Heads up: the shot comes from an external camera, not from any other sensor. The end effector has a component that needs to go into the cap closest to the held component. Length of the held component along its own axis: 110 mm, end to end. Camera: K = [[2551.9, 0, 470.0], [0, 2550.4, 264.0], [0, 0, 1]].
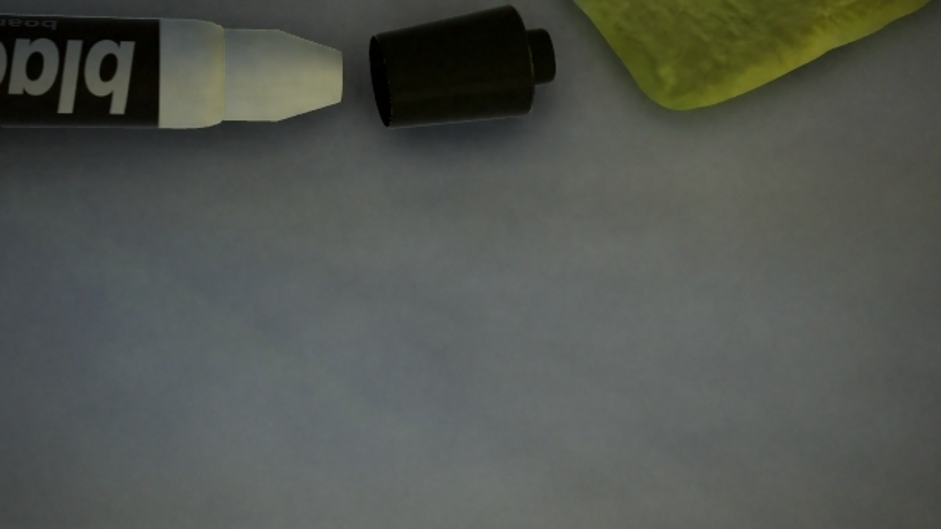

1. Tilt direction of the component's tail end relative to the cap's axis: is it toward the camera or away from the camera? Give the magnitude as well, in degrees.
Away, 5°
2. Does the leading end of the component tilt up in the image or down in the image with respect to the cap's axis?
Down
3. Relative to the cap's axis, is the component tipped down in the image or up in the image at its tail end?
Up
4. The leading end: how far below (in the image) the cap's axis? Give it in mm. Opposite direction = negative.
-1.8
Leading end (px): [340, 76]
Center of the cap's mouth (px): [381, 81]
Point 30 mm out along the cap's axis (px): [195, 110]
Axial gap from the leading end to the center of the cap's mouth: 6.5 mm
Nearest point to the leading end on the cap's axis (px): [341, 87]
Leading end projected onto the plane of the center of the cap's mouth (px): [380, 70]
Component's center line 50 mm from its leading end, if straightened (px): [24, 126]
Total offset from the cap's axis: 1.9 mm
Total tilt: 11°
